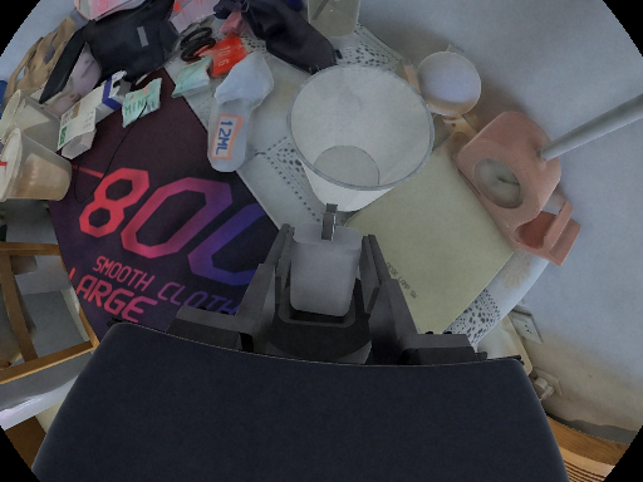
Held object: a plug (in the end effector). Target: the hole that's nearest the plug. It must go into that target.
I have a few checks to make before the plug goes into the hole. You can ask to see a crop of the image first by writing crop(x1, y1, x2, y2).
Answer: crop(210, 180, 380, 350)
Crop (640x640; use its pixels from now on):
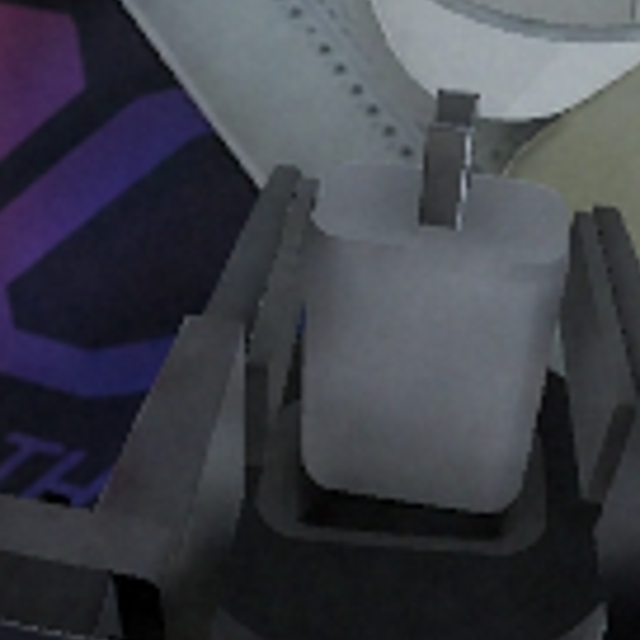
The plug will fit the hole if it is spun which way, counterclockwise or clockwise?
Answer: counterclockwise
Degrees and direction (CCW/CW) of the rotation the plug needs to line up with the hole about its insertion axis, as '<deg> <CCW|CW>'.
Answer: 5 CCW
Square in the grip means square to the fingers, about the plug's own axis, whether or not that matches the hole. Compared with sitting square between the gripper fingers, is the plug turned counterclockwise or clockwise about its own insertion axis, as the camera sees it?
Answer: Clockwise
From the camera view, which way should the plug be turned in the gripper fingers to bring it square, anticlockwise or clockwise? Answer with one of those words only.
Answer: anticlockwise
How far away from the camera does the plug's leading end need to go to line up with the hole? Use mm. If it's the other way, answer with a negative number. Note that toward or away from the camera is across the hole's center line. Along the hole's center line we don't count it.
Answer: -1.8
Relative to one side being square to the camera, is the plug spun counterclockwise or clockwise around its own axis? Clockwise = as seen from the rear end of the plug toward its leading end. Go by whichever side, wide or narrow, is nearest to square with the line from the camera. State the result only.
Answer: Clockwise
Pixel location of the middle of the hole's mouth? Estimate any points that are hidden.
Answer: (404, 470)
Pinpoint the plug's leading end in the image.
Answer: (415, 456)
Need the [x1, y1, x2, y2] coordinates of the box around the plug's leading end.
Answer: [307, 401, 519, 515]
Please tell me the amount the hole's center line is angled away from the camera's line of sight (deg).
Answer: 43
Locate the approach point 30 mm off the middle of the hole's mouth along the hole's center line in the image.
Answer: (414, 346)
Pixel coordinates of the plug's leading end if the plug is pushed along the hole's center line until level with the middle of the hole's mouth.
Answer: (414, 464)
